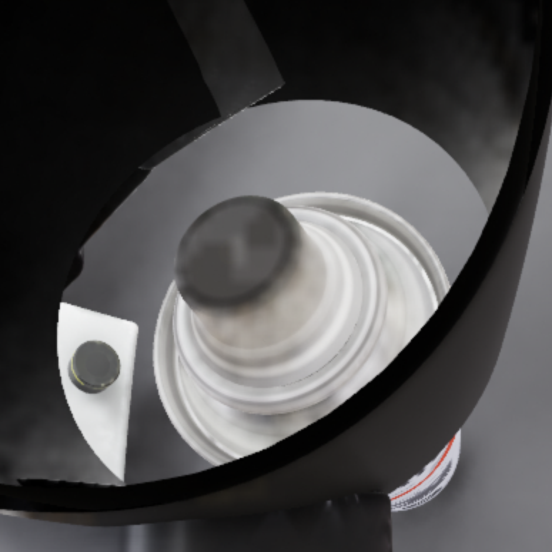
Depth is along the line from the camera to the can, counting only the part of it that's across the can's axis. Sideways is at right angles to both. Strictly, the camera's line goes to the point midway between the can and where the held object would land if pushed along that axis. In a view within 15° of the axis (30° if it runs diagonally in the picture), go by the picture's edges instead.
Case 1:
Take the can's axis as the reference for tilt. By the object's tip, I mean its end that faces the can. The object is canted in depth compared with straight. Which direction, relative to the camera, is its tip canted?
Away from the camera
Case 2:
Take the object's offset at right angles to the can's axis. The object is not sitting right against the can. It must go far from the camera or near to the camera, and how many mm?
Far from the camera, by 6.8 mm.
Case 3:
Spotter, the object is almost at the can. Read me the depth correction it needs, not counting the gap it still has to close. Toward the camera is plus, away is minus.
-6.8 mm
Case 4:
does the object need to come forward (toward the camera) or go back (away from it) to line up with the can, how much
back, 6.8 mm
